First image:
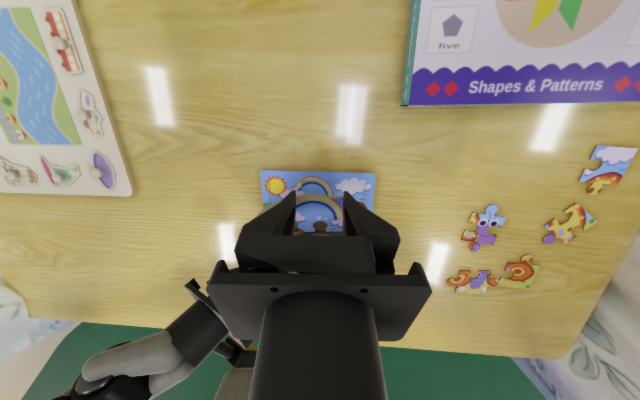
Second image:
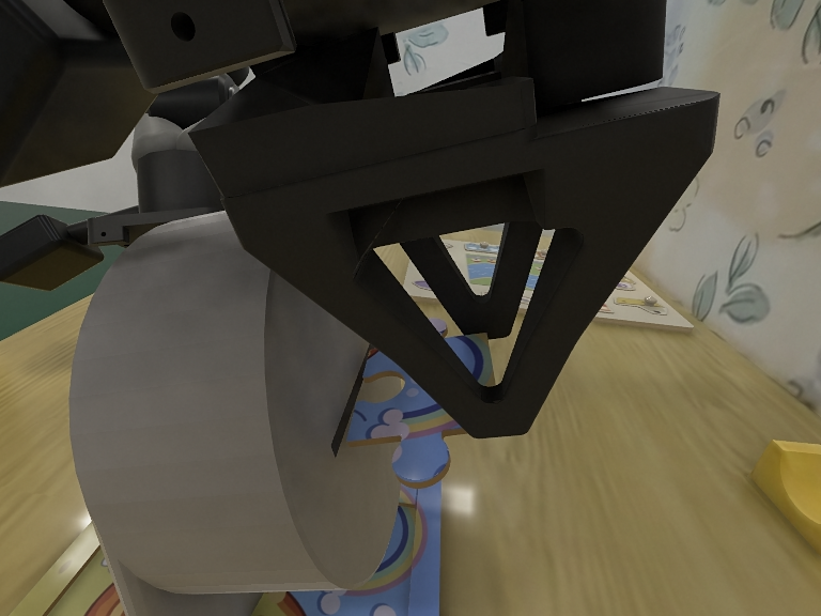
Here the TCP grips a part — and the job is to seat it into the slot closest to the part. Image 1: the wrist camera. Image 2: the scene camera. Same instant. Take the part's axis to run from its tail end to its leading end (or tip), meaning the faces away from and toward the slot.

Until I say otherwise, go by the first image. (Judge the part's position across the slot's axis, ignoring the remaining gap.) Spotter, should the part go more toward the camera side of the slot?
No

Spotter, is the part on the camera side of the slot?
Yes

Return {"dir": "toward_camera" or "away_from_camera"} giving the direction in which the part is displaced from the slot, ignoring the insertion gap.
{"dir": "toward_camera"}

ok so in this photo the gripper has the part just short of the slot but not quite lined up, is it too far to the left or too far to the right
too far to the right

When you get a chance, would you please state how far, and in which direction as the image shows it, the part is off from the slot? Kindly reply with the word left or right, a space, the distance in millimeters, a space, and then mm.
right 12 mm

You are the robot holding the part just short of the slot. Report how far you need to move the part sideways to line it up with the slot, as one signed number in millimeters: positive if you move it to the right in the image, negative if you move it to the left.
-12 mm

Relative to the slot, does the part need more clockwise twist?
Yes.
